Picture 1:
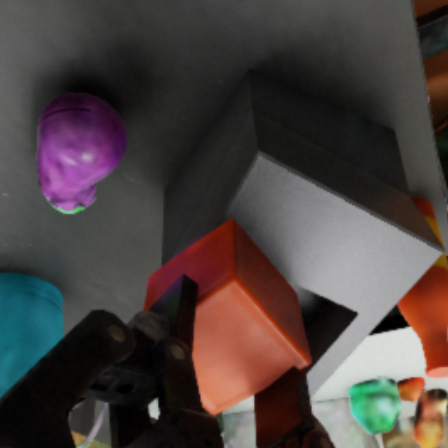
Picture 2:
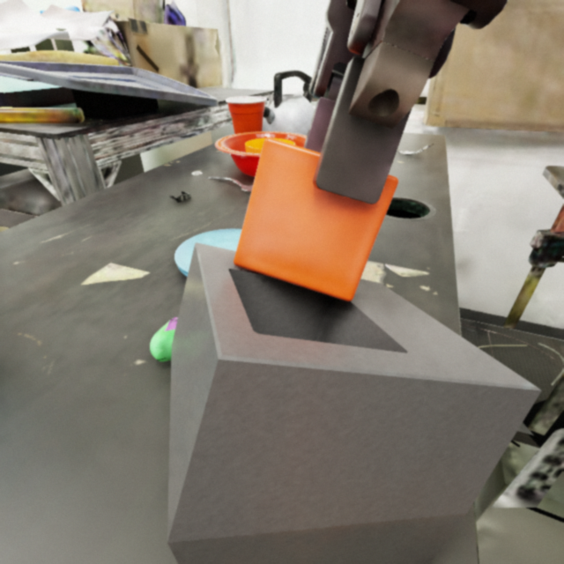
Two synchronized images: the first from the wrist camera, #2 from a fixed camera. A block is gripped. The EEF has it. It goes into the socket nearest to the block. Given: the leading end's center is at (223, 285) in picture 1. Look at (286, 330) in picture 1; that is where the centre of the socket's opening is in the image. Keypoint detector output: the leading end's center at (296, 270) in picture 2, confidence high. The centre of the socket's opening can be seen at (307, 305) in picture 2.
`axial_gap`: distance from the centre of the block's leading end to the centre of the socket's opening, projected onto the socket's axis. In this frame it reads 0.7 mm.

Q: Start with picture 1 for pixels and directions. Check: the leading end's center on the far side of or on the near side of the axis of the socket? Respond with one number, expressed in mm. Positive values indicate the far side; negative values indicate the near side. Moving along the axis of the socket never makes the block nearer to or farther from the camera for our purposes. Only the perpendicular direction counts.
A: -28.4
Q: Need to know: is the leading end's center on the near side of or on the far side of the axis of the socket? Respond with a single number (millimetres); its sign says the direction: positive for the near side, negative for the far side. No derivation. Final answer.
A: 28.4
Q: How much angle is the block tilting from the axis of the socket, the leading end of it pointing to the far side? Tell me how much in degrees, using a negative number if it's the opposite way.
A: 0
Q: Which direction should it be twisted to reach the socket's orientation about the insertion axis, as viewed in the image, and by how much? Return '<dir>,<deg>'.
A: counterclockwise,24
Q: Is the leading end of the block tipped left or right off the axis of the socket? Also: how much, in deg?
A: 1 degree right
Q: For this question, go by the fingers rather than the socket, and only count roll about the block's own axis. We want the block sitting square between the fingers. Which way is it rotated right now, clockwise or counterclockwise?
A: Right now it's rotated clockwise, by 12°.
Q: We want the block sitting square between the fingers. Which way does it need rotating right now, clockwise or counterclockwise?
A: It needs rotating counterclockwise, by 12°.
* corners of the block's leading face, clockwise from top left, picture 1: (146, 276), (232, 214), (298, 293), (215, 343)
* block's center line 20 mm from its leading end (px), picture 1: (222, 312)
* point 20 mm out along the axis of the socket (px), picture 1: (290, 359)
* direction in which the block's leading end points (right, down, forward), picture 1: [0.02, -0.63, 0.78]
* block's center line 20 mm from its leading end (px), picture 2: (310, 226)
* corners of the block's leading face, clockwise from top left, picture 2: (231, 265), (255, 247), (343, 274), (351, 303)
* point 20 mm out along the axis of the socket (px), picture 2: (327, 246)
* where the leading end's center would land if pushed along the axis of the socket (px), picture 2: (295, 272)
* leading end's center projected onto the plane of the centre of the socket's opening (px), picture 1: (223, 284)
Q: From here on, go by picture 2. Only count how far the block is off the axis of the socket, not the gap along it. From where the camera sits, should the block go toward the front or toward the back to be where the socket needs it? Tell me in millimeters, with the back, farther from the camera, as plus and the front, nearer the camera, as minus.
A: -37.5 mm
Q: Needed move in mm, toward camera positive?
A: 37.5 mm
